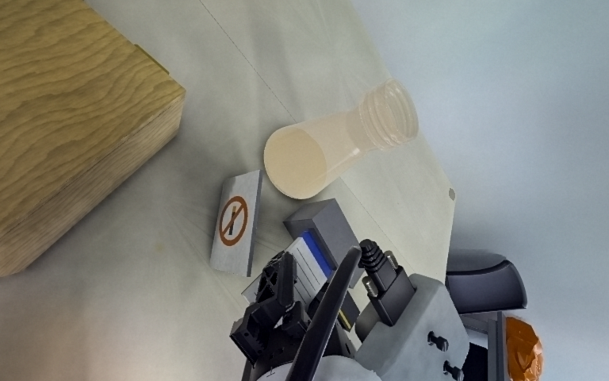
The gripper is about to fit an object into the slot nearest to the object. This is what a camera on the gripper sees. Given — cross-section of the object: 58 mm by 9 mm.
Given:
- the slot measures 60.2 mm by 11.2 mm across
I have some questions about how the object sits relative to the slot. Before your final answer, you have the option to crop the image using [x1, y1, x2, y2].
[270, 190, 370, 290]
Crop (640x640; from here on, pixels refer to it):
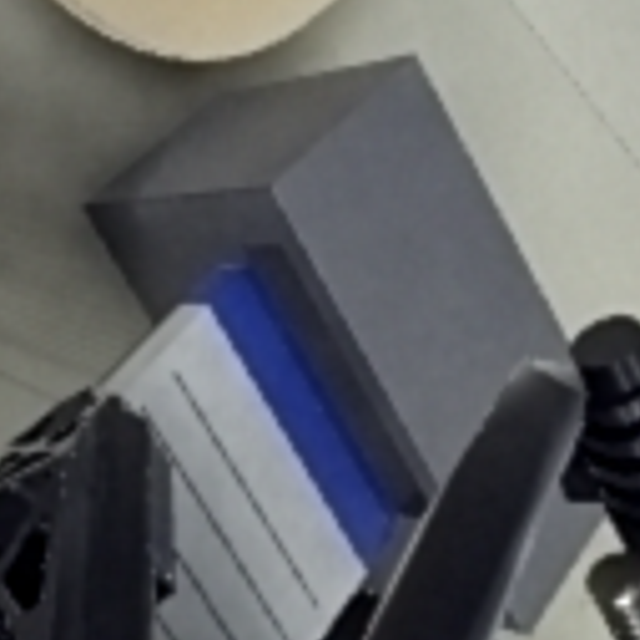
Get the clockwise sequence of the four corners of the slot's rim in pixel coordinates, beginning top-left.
(241, 246), (281, 244), (440, 523), (396, 514)
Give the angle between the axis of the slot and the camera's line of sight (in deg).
61°
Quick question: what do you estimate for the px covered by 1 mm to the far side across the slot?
2.8
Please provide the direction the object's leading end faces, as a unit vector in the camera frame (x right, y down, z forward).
[0.62, -0.49, 0.61]
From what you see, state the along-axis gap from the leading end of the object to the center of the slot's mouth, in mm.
2.9 mm
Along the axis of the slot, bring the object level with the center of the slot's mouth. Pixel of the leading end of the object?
(324, 378)
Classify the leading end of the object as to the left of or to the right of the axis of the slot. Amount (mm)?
Left, 3.0 mm
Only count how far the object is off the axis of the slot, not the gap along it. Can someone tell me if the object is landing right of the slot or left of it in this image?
It's landing left of it.
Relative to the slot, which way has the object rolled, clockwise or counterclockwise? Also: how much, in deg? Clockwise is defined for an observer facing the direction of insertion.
Clockwise, 1°
